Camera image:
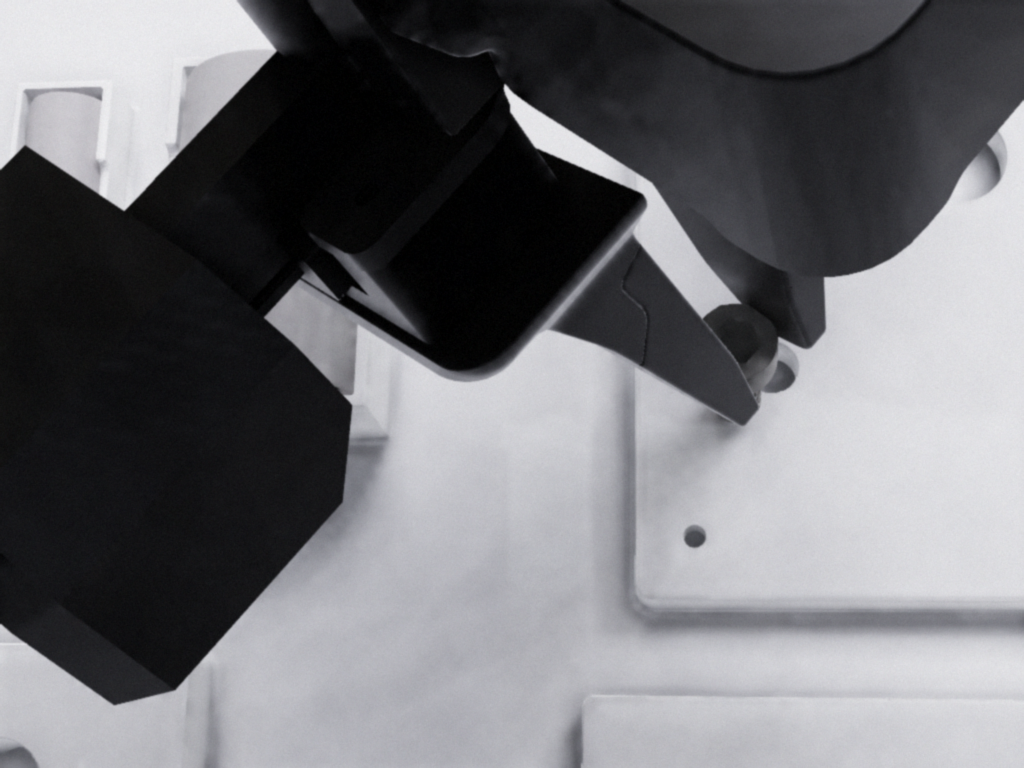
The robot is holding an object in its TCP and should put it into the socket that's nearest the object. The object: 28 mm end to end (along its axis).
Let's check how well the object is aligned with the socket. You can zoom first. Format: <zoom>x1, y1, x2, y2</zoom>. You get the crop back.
<zoom>610, 310, 810, 510</zoom>
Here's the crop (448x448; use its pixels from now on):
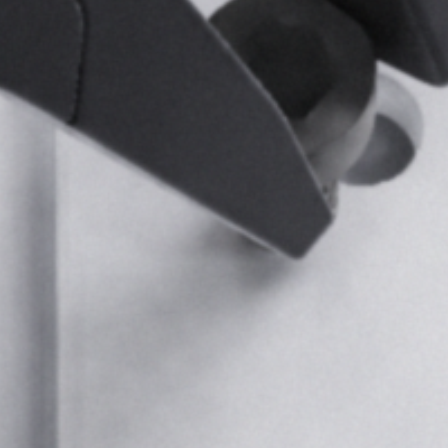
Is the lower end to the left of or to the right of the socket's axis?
left
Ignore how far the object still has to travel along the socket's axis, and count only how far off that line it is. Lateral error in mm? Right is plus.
-5.6 mm
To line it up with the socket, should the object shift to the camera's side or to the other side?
the other side
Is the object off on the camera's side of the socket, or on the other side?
the camera's side
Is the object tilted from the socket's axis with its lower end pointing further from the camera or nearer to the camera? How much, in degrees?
nearer, 2°
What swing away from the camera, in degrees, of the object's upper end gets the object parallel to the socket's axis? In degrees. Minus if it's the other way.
-2
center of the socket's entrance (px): [362, 128]
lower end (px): [283, 203]
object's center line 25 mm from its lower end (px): [281, 87]
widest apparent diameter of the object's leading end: 111 px
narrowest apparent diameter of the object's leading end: 103 px
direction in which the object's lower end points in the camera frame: [0.13, 0.33, 0.94]
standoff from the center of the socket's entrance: 0.0023 m
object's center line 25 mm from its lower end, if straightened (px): [285, 98]
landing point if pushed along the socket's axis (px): [282, 211]
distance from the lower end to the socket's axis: 0.0088 m
